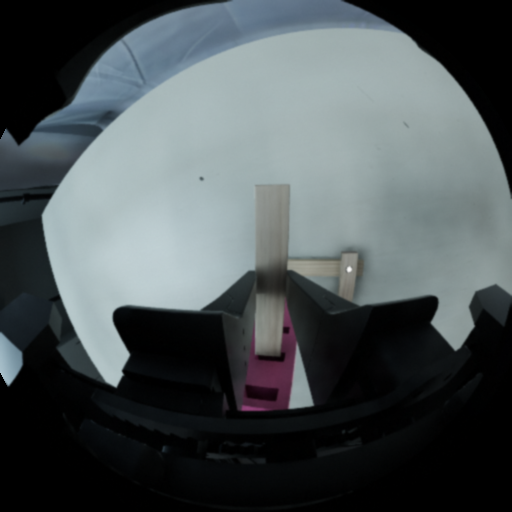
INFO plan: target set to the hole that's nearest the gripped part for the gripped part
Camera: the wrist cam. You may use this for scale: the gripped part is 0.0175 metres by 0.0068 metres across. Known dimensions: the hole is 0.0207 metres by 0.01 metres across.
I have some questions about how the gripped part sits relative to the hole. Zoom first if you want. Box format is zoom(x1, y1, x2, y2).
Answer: zoom(210, 260, 320, 370)
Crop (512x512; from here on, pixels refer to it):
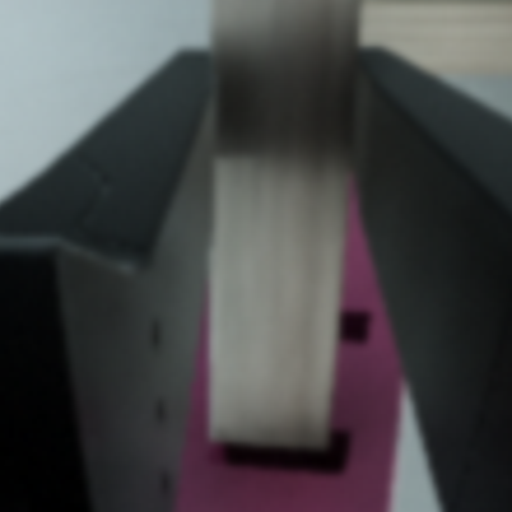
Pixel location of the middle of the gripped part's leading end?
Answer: (270, 433)
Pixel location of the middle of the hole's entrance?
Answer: (280, 447)
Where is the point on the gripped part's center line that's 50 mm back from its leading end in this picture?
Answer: (281, 152)
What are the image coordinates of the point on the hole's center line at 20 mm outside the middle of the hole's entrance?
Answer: (275, 346)
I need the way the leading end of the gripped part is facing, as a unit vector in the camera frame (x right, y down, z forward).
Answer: [0.00, 0.96, 0.29]
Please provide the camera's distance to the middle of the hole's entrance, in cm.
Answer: 14.3 cm
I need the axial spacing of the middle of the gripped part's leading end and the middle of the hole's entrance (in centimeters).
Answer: 0.1 cm
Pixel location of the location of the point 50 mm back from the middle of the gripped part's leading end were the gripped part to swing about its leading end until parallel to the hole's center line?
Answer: (253, 141)
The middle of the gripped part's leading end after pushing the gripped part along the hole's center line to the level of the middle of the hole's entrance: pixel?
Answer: (270, 438)
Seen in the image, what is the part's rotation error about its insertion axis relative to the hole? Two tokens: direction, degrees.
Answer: anticlockwise 8
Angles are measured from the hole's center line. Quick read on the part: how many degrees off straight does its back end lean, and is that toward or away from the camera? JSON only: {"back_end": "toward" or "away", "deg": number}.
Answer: {"back_end": "toward", "deg": 4}
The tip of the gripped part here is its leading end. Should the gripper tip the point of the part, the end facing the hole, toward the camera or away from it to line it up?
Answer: Toward the camera
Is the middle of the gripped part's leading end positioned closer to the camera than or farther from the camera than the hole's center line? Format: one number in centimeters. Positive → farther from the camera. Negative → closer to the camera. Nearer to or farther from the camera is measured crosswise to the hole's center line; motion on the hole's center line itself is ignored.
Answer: 0.2
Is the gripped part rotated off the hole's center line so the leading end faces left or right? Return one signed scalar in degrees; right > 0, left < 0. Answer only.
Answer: -4
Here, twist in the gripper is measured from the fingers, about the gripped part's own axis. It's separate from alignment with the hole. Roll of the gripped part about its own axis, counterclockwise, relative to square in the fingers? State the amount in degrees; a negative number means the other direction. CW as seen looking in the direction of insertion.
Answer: -7
